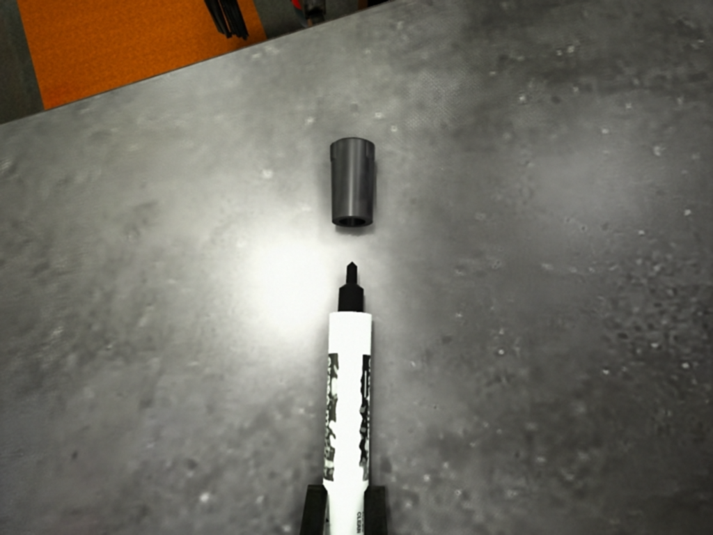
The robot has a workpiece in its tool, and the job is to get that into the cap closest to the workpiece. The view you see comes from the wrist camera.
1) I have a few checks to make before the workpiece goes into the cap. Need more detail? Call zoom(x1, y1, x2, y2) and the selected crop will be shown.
zoom(300, 170, 470, 340)
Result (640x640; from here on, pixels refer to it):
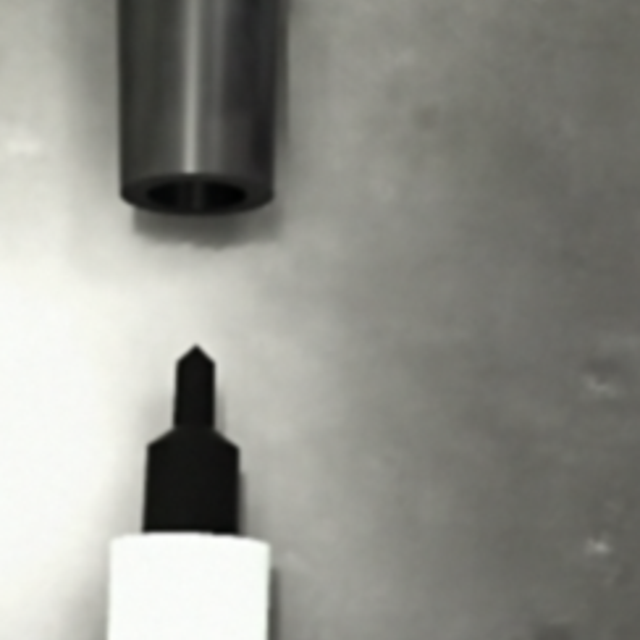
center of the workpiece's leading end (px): (196, 344)

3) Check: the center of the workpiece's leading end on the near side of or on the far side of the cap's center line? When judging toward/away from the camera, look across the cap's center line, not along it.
far side

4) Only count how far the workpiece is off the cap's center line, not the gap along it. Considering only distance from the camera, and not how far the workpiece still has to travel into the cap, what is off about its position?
It is too far from the camera
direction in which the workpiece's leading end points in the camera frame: [0.03, -0.97, 0.24]
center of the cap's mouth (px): (196, 195)
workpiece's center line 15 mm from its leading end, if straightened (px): (194, 488)
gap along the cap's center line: 16 mm
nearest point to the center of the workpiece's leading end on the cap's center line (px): (195, 341)
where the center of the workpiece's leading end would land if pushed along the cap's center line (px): (197, 199)
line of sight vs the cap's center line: 73.9 degrees

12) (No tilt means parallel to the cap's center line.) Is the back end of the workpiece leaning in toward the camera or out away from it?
toward

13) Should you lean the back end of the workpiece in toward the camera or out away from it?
away
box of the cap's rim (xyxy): [146, 180, 247, 209]

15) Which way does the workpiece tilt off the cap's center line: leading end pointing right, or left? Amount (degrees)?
1.1 degrees right
